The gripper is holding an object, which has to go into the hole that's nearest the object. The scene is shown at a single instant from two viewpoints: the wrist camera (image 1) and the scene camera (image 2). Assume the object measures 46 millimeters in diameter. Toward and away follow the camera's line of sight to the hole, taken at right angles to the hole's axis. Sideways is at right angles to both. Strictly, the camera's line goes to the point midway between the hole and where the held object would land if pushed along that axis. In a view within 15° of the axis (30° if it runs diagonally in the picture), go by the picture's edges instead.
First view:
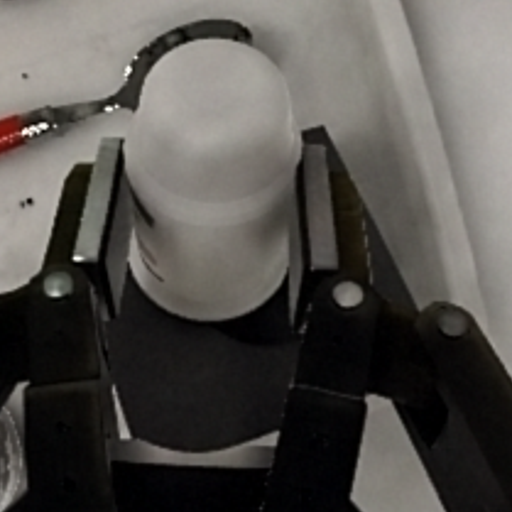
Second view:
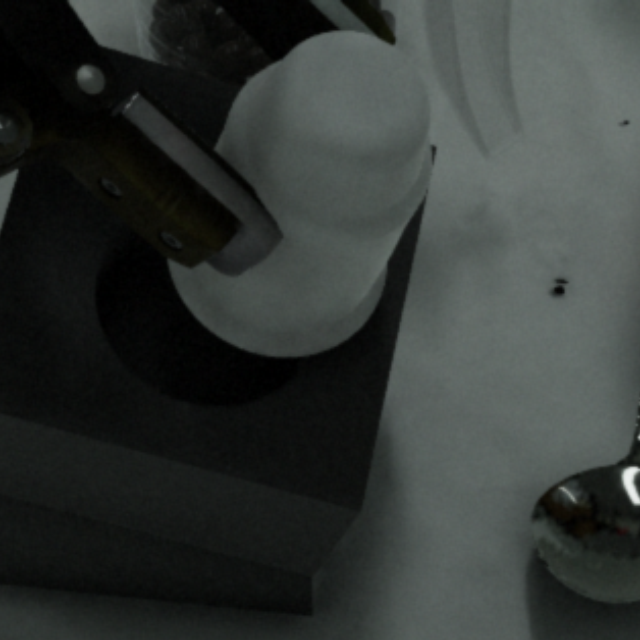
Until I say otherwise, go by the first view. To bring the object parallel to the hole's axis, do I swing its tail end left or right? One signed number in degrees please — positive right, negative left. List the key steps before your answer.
Leading end at [209, 243]
50 mm back along its center line: [213, 141]
If it were straight, that would be at [211, 142]
The difference has a component of 1.4 px right
At about 4.63 px/mm, that's 1.4 / 4.63 = 0.3 mm
Its tail end leans asin(0.3 / 50) = 0° that way
=> 0
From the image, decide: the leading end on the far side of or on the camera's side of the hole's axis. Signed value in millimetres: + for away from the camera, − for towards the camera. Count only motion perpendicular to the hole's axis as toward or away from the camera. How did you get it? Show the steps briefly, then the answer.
The first view: leading end at [209, 243], hole at [266, 266]
The second view: leading end at [277, 253], hole at [209, 298]
Let g be the gap along the axis, d the offset away from the first view's camera, and s the offset to the right in the first view
s ≈ -16.5 mm
In the first view it looks 3.1 mm out along the axis: 0.41 g + 0.91 d + 0.1 s = 3.1
In the second view it looks 14.1 mm out along the axis: 0.44 g - 0.28 d - 0.85 s = 14.1
Solving: g = 2.7 mm, d = 4.0 mm
=> 4.0
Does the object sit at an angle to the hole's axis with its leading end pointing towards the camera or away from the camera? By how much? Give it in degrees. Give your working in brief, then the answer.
Leading end at [209, 243]
50 mm back along its center line: [213, 141]
If it were straight, that would be at [211, 142]
The difference has a component of 1.7 px away from the camera
At about 3.84 px/mm, that's 1.7 / 3.84 = 0.4 mm
Its tail end leans asin(0.4 / 50) = 0° that way
=> 0 degrees
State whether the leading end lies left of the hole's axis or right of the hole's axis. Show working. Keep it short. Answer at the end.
Leading end at [209, 243], hole at [266, 266]
Gap along the axis ≈ 2.5 mm
Pushed straight in, it lands at [209, 246]
Its miss has a component of 58.7 px left
Scale that way ≈ 3.55 px/mm
Offset = 58.7 / 3.55 = 16.5 mm
=> Left
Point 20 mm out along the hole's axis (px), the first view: [272, 234]
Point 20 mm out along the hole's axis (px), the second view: [227, 257]
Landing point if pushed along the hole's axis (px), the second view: [274, 258]
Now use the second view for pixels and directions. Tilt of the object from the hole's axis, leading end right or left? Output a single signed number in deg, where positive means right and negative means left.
0
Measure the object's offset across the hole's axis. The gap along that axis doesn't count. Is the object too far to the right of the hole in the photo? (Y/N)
Y
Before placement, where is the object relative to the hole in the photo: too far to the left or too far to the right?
It's too far to the right.
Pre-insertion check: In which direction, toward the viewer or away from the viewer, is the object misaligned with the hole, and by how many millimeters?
Away from the viewer, 14.6 mm
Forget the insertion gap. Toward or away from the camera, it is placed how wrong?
Too far away from the camera
